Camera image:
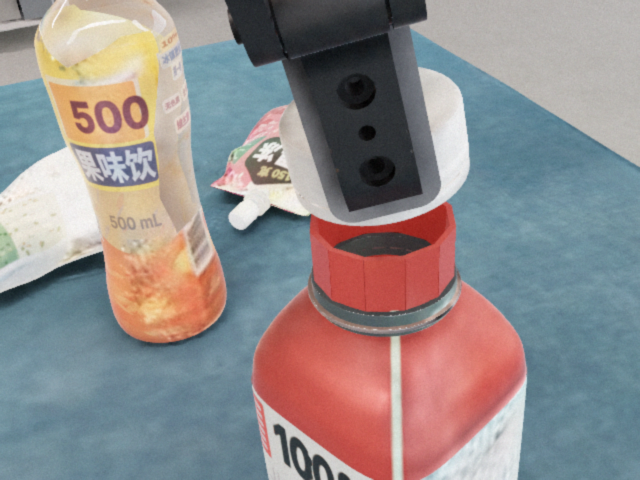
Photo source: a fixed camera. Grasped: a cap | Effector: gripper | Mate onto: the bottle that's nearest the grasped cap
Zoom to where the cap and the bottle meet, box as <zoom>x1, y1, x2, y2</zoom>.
<zoom>200, 30, 510, 340</zoom>
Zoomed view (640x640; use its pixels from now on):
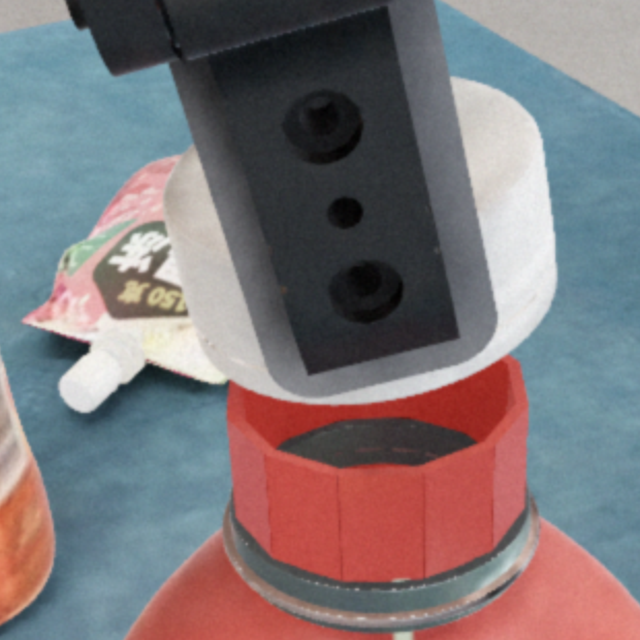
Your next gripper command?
Swing the cap's back end 7.2° to the right and 3.8° away from the viewer, pivoting on its leading end. Shift the cap 2 mm toward the viewer. Then slide it straight on.
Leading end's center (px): [373, 295]
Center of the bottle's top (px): [374, 389]
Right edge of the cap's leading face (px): [556, 270]
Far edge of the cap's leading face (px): [369, 205]
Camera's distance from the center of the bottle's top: 17.6 cm
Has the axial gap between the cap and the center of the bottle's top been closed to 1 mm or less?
No
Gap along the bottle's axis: 11 mm
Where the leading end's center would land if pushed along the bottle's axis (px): [375, 381]
